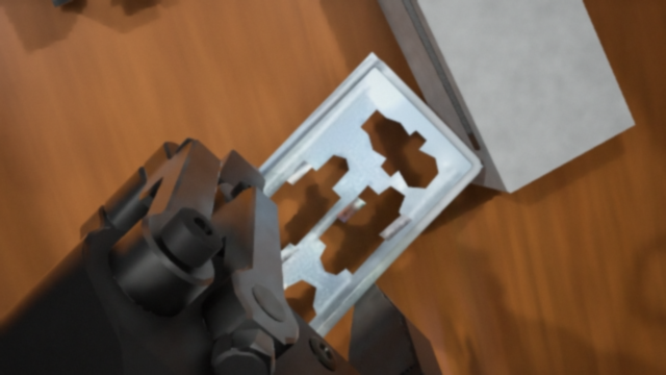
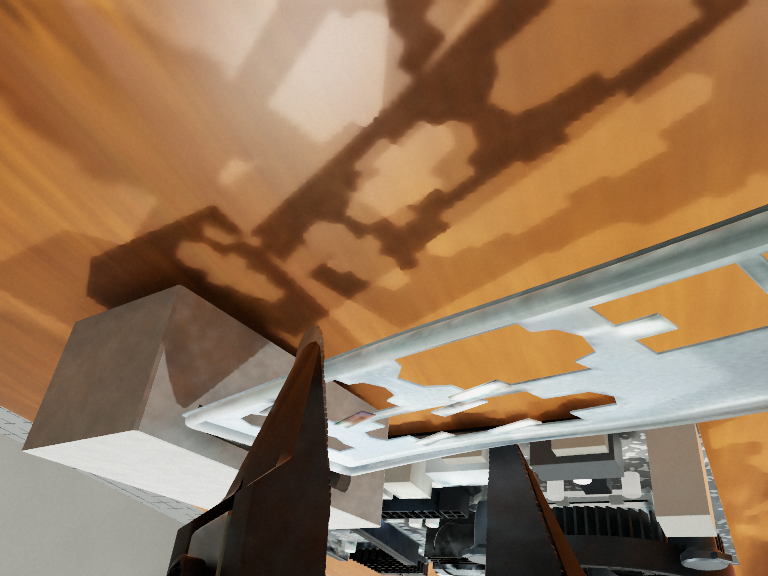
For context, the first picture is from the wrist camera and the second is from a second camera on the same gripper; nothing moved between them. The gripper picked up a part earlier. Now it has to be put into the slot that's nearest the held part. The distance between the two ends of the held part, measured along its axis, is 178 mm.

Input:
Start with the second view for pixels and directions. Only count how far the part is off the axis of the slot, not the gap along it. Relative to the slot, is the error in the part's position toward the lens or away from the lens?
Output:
Toward the lens
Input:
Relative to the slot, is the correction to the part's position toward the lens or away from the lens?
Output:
Away from the lens
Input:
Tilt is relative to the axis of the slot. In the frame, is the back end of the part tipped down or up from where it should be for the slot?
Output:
up
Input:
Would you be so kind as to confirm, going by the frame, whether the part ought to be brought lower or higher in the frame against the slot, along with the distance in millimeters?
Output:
Lower, 1.9 mm
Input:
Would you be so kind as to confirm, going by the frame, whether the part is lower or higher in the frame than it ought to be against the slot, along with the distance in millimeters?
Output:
Higher, 1.9 mm
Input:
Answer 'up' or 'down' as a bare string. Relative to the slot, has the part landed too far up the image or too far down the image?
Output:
up
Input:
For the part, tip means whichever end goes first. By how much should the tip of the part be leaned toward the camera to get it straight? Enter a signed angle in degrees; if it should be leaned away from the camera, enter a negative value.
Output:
18°
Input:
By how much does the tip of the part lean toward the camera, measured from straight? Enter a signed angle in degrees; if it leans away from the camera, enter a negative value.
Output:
-18°
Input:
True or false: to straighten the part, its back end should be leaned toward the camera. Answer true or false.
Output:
false
